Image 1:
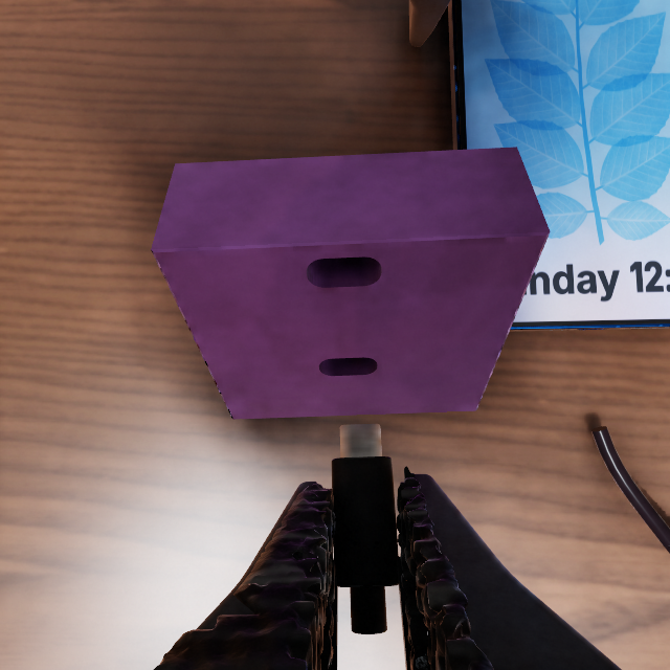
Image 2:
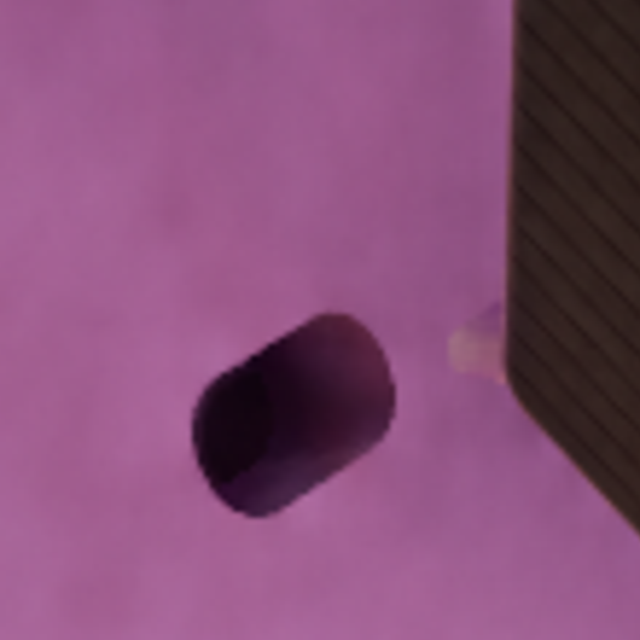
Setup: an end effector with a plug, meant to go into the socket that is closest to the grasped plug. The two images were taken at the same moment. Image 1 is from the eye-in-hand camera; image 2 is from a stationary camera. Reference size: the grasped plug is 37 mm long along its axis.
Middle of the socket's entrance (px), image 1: (348, 367)
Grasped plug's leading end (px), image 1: (359, 425)
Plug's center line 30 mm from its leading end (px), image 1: (367, 589)
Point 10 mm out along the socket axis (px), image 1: (349, 406)
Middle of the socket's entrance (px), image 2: (296, 413)
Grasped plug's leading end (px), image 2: (506, 319)
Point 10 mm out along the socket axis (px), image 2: (423, 390)
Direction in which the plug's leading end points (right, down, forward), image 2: [-0.66, -0.17, 0.73]
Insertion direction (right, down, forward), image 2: [-0.57, 0.06, 0.82]
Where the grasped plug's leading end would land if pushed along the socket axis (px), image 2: (307, 361)
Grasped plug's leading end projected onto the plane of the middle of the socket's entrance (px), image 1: (356, 362)
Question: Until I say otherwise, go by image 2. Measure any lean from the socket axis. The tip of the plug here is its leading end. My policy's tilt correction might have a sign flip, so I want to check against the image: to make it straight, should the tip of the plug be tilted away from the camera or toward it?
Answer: The tip should be tilted away from the camera.
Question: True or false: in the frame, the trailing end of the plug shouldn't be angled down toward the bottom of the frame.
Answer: True
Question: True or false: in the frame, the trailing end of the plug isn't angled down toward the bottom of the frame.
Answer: False
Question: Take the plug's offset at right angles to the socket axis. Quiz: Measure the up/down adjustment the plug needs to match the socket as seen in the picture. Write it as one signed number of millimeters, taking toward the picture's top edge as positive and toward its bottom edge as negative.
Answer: -2.4 mm
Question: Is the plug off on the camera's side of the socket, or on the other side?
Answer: the other side
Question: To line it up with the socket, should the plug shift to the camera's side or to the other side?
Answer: the camera's side
